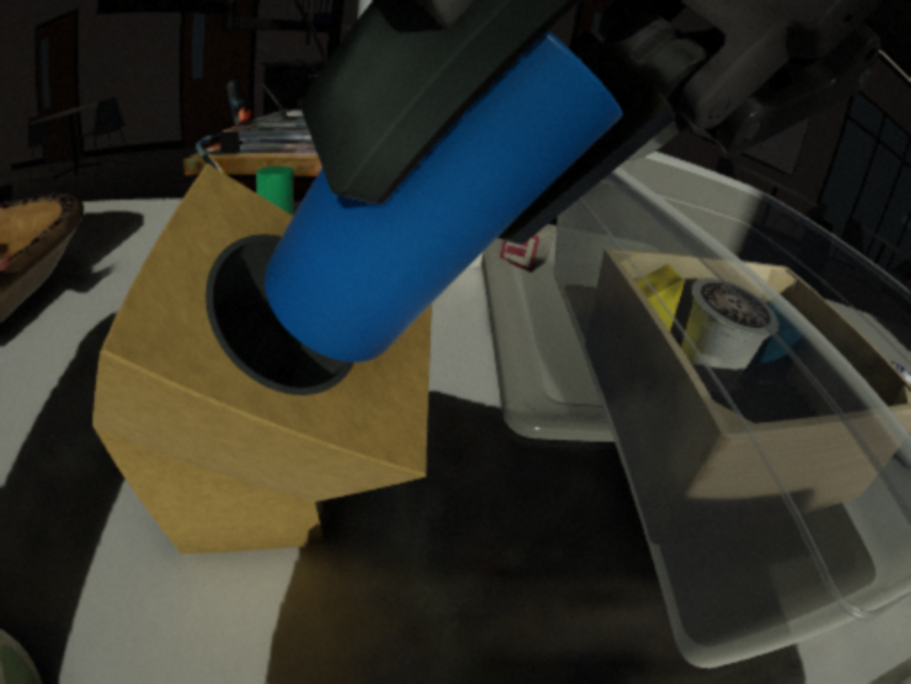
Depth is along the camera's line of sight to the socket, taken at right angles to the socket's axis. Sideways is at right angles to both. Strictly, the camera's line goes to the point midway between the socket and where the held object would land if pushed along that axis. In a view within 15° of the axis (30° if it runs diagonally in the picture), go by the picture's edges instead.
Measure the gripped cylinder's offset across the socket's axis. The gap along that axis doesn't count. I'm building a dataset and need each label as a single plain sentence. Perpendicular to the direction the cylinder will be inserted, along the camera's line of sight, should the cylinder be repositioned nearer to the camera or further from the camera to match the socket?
It should be repositioned nearer to the camera.
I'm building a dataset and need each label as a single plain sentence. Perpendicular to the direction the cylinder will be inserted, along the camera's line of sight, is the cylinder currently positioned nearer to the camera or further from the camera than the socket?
It is positioned further from the camera.
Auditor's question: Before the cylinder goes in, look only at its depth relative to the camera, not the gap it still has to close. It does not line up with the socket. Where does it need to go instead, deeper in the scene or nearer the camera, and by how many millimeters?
Nearer the camera, 6.7 mm
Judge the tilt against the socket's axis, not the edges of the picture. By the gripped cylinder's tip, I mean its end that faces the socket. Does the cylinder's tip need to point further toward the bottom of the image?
No
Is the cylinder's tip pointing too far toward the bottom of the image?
Yes
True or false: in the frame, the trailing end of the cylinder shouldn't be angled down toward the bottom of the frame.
False
